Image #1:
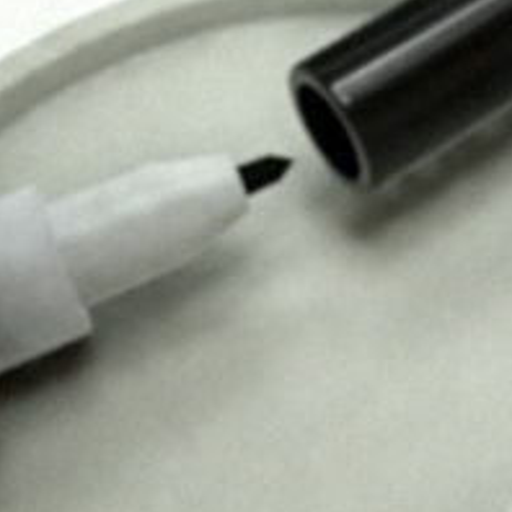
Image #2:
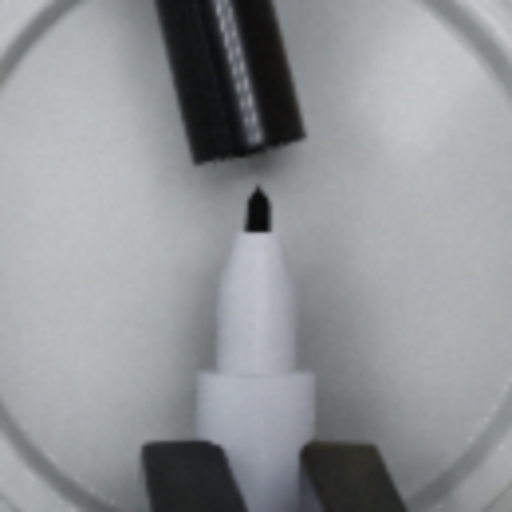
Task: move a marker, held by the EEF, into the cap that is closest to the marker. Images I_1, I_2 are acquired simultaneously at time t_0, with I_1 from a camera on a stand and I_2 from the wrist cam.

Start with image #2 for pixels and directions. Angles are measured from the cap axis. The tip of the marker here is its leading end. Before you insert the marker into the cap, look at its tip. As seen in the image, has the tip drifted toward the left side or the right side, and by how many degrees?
The right side, 14 degrees

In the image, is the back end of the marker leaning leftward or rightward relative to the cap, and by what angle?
Leftward, 14°
